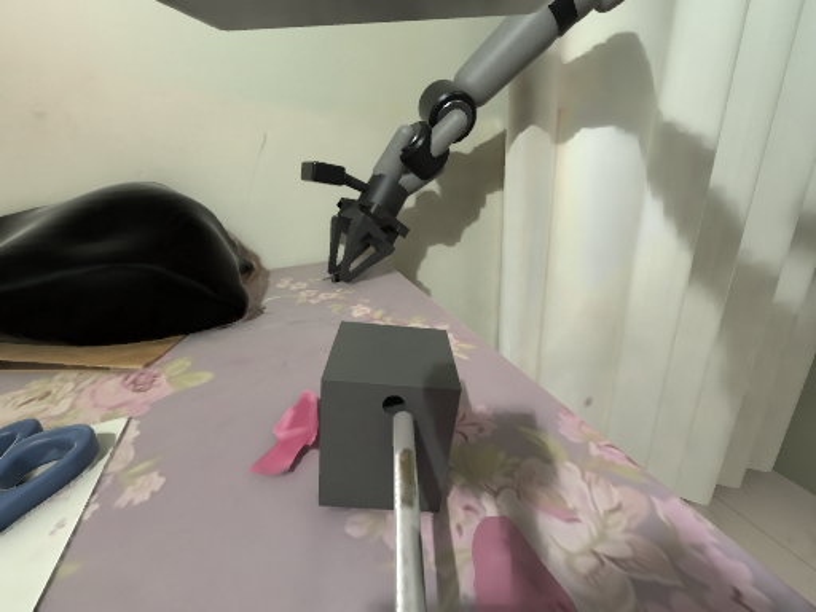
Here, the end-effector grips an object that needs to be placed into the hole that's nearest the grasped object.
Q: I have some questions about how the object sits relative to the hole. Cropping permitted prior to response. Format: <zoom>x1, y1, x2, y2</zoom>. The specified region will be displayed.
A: <zoom>330, 320, 490, 480</zoom>
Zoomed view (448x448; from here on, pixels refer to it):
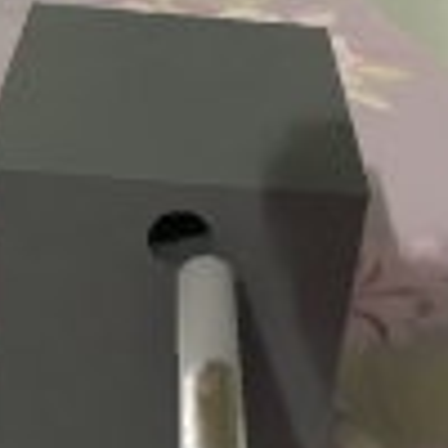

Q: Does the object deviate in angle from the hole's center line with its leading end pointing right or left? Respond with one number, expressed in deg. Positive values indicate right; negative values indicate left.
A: -1

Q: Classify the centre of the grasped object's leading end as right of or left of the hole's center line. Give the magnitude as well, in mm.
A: 4 mm right

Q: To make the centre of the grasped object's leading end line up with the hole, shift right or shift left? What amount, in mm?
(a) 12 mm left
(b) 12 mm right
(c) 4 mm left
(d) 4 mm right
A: c

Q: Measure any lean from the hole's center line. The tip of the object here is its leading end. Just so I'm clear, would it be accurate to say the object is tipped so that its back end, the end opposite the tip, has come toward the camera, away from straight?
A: No

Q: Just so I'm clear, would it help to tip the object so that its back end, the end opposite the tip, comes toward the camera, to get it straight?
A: Yes

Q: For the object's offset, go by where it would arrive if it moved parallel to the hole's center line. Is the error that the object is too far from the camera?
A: Yes
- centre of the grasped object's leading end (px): (205, 277)
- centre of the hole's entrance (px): (180, 238)
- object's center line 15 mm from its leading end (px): (208, 356)
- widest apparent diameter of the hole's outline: 66 px
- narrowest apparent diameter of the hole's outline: 55 px
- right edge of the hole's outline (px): (213, 238)
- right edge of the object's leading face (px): (233, 276)
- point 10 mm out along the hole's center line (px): (179, 282)
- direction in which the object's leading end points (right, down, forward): [-0.04, -0.43, 0.90]
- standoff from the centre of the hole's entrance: 5 mm
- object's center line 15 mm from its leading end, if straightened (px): (206, 350)
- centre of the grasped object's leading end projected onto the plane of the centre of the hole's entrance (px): (205, 255)
